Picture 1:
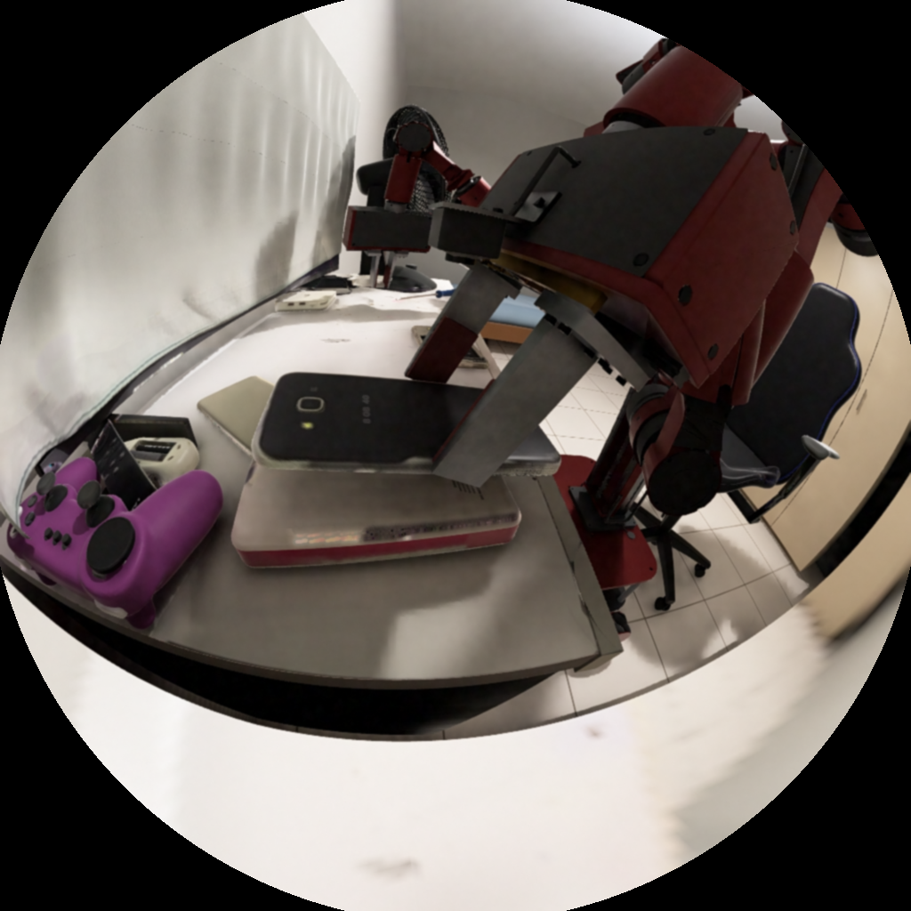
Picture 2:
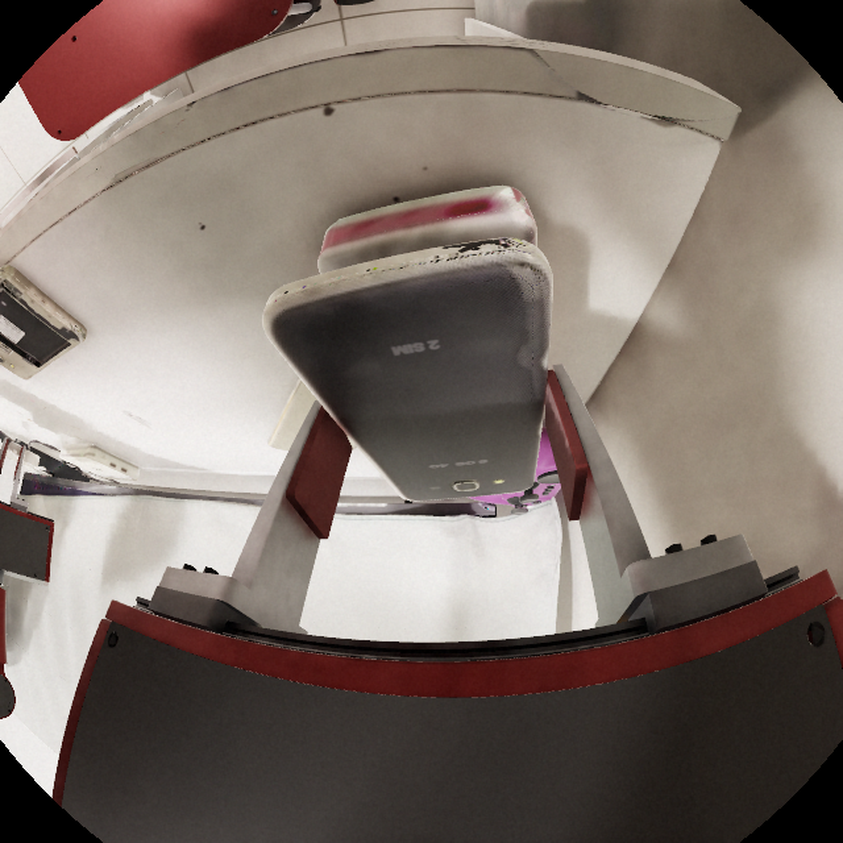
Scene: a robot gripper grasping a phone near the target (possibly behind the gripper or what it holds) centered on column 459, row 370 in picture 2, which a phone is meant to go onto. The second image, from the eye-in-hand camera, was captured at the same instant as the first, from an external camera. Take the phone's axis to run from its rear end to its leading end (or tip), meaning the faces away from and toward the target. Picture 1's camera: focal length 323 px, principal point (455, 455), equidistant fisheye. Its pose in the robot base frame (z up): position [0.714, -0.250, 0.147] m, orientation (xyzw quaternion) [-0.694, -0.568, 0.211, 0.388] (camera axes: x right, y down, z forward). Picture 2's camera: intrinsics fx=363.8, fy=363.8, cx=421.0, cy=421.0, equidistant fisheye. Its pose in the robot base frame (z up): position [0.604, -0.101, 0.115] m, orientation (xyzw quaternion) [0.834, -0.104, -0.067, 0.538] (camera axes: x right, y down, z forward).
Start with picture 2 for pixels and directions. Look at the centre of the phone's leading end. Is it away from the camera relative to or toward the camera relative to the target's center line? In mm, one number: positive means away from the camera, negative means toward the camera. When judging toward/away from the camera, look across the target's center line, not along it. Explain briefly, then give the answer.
Picture 2: leading end at (444, 417), target at (459, 370)
Picture 1: leading end at (411, 425), target at (373, 480)
Let g be the gap along the axis, d the offset away from picture 2's camera, and s the offset to the right in picture 2
s ≈ -6.8 mm
In picture 2 it looks 17.0 mm out along the axis: 0.85 g + 0.53 d + 0.01 s = 17.0
In picture 1 it looks 19.3 mm across the axis (right is positive): -1.0 d - 0.09 s = 19.3
Solving: g = 31.7 mm, d = -18.7 mm
Answer: -18.7

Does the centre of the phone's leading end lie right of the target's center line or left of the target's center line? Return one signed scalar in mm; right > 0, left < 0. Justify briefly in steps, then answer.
Leading end at (444, 417), target at (459, 370)
Gap along the axis ≈ 32.0 mm
Pushed straight on, it lands at (442, 347)
Its miss has a component of 15.5 px left
Scale that way ≈ 2.28 px/mm
Offset = 15.5 / 2.28 = 6.8 mm
Answer: -6.8

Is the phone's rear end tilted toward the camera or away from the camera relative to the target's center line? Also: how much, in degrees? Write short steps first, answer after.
If it were straight, the phone would be seen about 65° from end-on
It's seen about 59° from end-on
Its rear end leans 65 - 59 = 6° toward the camera, so its leading end points away from the camera
Answer: 6° toward

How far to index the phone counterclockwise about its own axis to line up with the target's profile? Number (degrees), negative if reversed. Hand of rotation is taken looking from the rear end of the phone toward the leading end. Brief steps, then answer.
Across its leading end, its midline runs from (355, 428) to (540, 406)
Matched to the target, that would run from (355, 429) to (540, 405)
So it's rolled about 1° clockwise
Answer: 1
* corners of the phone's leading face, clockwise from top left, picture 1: (280, 382), (511, 402), (562, 477), (248, 469)
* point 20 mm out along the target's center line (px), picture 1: (373, 451)
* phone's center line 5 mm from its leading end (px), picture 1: (413, 417)
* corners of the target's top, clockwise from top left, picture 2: (319, 270), (529, 230), (528, 425), (426, 435)
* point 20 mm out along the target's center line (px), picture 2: (461, 410)
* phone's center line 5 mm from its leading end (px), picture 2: (445, 429)
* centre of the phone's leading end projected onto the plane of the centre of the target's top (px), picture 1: (408, 473)

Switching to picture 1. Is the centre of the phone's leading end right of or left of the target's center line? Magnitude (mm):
18.9 mm right

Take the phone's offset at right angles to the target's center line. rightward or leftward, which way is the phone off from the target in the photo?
rightward
